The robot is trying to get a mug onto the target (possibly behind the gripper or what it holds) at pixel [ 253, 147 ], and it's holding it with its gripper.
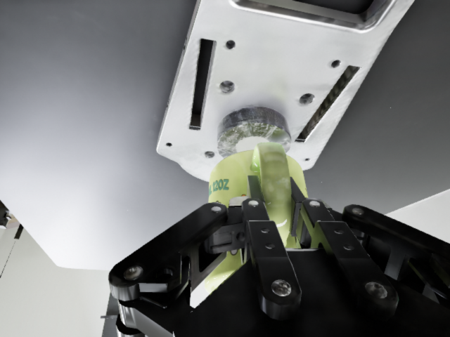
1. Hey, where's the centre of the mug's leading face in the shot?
(255, 180)
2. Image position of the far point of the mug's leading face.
(257, 204)
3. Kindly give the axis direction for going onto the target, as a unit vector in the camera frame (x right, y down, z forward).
[-0.01, -0.86, 0.52]
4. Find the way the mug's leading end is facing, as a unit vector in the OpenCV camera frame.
[0.01, -0.78, 0.63]
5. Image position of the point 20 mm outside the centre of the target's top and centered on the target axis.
(255, 165)
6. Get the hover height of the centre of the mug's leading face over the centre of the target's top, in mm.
31.0 mm
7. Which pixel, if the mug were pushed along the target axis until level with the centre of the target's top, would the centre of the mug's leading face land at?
(253, 152)
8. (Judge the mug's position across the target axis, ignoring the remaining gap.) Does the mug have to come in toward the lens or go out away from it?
in
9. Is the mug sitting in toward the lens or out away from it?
out
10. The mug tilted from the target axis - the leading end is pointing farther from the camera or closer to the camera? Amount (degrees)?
farther, 8°
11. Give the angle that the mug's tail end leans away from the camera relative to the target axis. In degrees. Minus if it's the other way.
-8
